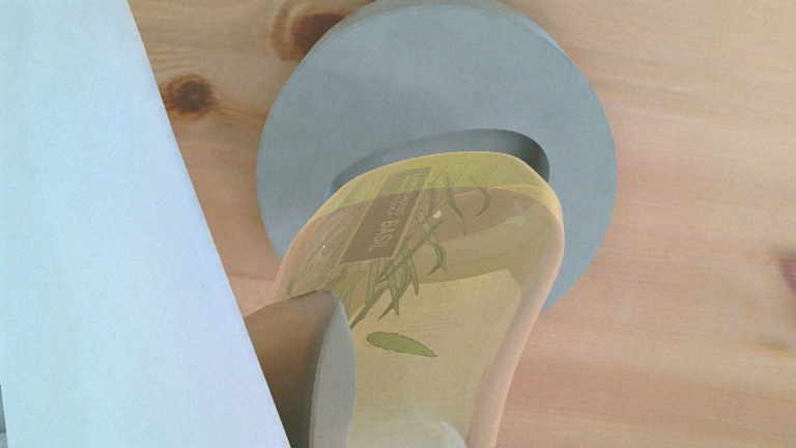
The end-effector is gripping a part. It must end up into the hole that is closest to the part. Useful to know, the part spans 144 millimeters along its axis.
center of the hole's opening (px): x=434, y=190
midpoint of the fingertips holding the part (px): x=336, y=407
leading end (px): x=437, y=210
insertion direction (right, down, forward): [0.04, -0.38, 0.92]
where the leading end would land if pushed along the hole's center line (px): x=437, y=177
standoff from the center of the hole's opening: 29.9 mm
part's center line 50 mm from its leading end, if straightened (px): x=439, y=286
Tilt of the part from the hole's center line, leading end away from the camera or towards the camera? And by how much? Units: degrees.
towards, 3°
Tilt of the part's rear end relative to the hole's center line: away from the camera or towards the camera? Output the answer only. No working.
away
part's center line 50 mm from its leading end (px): x=403, y=293
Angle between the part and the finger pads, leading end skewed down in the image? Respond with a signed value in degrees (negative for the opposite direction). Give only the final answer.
0
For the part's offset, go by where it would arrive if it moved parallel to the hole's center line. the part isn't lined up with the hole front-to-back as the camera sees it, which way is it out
forward, toward the camera
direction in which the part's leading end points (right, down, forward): [0.21, -0.42, 0.88]
